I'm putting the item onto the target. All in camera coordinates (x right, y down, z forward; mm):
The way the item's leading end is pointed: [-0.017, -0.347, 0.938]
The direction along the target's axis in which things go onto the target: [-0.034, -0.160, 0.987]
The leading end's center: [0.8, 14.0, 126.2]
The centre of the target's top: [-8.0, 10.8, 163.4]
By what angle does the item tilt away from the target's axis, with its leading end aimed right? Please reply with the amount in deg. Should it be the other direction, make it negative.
+1

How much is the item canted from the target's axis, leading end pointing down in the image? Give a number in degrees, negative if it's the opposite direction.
-11

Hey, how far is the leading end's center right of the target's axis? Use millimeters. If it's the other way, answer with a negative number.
+7.6

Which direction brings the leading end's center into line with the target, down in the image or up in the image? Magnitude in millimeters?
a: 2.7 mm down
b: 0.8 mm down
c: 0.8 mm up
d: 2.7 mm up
a
